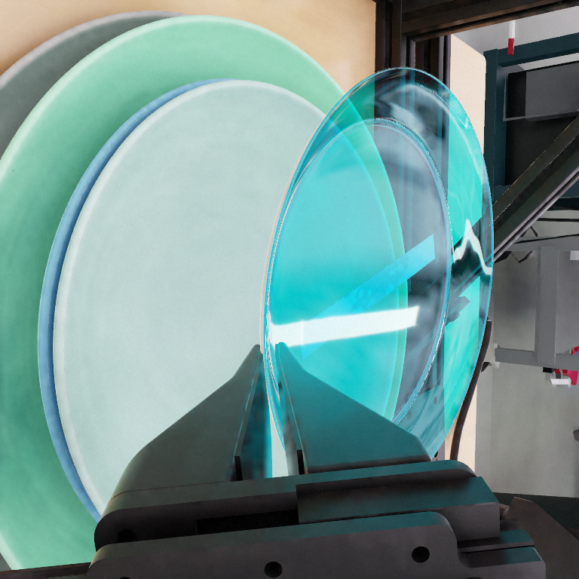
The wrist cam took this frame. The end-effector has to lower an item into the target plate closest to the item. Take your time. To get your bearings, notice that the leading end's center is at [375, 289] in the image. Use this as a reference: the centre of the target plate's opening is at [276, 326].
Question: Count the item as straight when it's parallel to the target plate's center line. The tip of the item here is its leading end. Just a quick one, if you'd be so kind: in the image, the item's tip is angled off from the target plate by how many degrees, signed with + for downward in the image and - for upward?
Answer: -5°
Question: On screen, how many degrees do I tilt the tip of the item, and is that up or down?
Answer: 5°, down
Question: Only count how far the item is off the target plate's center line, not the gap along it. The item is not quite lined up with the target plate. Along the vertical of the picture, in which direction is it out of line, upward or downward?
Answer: Upward
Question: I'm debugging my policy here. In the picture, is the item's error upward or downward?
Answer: Upward
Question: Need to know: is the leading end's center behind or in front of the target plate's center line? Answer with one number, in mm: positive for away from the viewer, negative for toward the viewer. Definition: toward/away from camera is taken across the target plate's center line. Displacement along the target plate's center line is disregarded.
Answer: 6.4
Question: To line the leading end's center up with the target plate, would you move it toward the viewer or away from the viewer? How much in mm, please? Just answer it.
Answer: 6.4 mm toward
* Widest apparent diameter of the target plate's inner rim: 484 px
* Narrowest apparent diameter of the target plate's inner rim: 323 px
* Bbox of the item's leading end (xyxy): [261, 116, 449, 456]
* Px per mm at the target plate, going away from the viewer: 1.5
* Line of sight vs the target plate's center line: 50°
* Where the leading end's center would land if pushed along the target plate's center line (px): [289, 285]
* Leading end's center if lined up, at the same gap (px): [363, 335]
